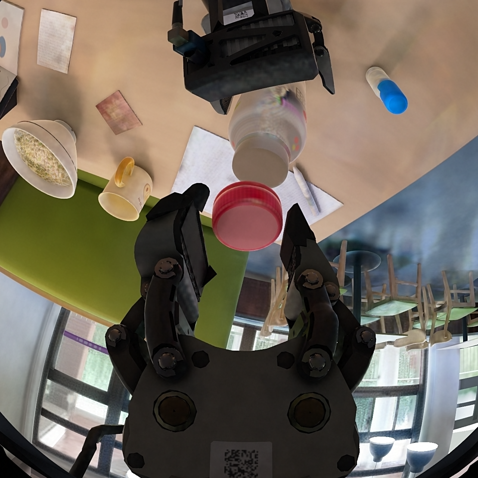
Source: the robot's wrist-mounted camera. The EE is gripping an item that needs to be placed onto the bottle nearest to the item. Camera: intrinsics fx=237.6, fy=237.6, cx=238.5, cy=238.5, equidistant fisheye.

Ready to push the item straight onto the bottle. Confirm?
Not yet. Tilt the item's back end 8° left and 15° farther from the camera, pivoting on its leading end. Move the item 2.2 mm right and 6.0 mm closer to the camera. Then push it straight on.

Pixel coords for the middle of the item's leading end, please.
(247, 209)

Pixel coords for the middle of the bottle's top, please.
(259, 170)

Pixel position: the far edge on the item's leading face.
(243, 233)

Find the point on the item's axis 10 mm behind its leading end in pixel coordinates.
(247, 220)

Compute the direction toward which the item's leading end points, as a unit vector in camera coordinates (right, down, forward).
[0.02, -0.72, 0.69]

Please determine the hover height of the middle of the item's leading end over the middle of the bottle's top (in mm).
29.2

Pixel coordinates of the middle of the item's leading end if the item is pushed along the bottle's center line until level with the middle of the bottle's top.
(254, 175)
